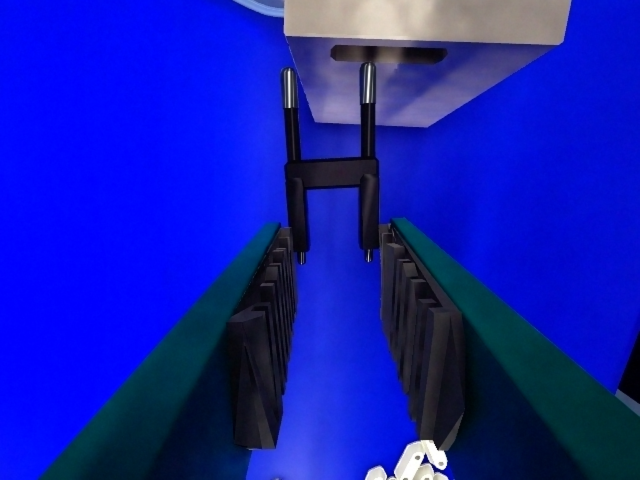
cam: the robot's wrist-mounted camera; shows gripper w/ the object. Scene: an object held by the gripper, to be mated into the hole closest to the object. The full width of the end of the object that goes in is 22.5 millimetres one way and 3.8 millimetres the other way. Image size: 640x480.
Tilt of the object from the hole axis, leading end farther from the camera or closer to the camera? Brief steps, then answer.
If it were straight, the object would be seen about 70° from end-on
It's seen about 75° from end-on
Its rear end leans 75 - 70 = 5° farther from the camera, so its leading end points closer to the camera
Answer: Closer
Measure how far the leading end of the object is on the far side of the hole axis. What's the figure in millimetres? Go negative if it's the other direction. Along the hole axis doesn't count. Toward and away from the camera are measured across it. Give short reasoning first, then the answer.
Leading end at (327, 64), hole at (387, 55)
Gap along the axis ≈ 4.0 mm
Pushed straight in, it lands at (328, 45)
Its miss has a component of 8.7 px closer to the camera
Scale that way ≈ 1.94 px/mm
Offset = 8.7 / 1.94 = 4.5 mm
Answer: -4.5
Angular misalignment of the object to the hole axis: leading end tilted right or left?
Left
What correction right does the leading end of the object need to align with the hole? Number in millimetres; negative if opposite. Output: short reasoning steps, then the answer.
Leading end at (327, 64), hole at (387, 55)
Gap along the axis ≈ 4.0 mm
Pushed straight in, it lands at (328, 45)
Its miss has a component of 59.3 px left
Scale that way ≈ 4.24 px/mm
Offset = 59.3 / 4.24 = 14.0 mm
Answer: 14.0
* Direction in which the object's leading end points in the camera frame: [-0.05, -0.96, -0.27]
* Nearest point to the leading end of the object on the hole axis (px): (385, 73)
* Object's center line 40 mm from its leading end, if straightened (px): (318, 232)
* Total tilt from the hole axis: 8°
